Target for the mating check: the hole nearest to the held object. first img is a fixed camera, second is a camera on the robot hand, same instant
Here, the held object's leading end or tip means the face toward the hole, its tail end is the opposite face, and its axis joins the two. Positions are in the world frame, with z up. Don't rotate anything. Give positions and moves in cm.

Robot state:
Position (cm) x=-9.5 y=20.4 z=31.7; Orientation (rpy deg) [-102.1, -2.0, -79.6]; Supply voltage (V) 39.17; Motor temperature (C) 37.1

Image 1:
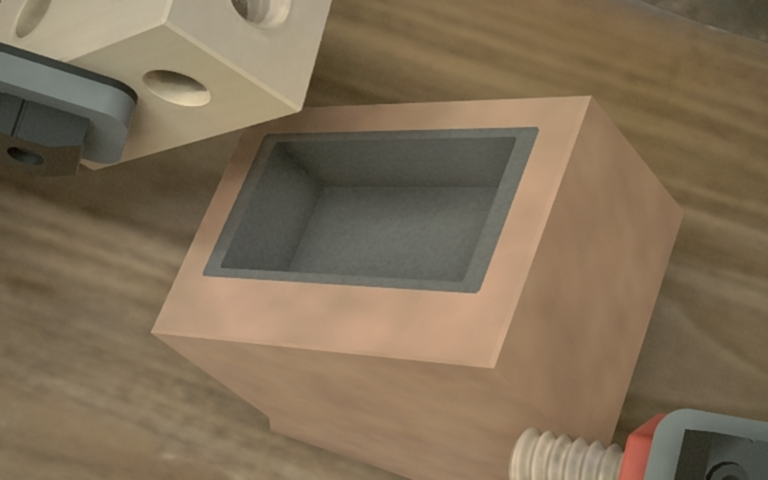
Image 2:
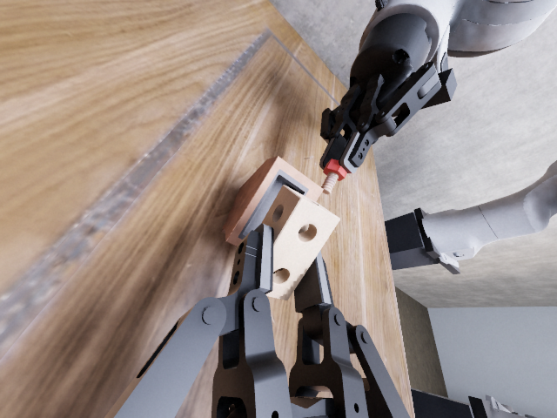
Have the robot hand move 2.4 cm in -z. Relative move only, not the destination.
x=0.0 y=0.0 z=-2.4
